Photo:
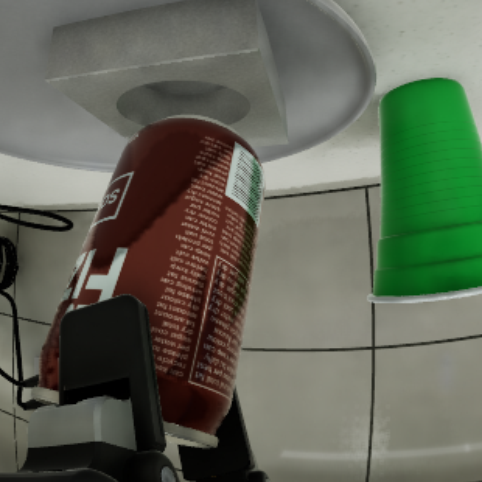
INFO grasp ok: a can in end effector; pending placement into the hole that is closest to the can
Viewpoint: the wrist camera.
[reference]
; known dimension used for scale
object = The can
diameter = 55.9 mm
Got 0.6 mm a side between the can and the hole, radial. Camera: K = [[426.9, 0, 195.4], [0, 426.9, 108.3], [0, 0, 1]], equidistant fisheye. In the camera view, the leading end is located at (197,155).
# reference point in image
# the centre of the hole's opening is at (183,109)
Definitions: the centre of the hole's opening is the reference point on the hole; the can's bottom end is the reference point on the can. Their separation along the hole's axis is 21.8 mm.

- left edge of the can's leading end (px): (142,146)
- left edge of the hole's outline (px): (117,108)
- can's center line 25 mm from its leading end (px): (184,206)
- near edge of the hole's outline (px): (182,80)
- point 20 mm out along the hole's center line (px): (182,154)
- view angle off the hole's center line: 68°
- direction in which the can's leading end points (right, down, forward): [0.20, -0.66, 0.73]
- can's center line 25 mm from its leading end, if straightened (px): (197,218)
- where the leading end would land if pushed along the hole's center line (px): (198,104)
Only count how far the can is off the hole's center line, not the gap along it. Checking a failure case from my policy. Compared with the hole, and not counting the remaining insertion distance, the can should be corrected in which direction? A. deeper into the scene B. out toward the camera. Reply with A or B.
A
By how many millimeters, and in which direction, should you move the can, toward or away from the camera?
5.2 mm away from the camera
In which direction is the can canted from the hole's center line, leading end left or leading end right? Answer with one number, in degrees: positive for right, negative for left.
12
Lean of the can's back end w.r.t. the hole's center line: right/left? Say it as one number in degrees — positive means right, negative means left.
-12
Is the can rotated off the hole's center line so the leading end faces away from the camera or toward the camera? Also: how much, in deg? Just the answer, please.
away, 26°
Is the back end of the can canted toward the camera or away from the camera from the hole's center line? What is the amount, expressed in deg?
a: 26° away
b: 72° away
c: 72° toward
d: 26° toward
d
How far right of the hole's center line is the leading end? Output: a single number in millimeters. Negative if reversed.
6.2
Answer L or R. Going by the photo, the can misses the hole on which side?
R
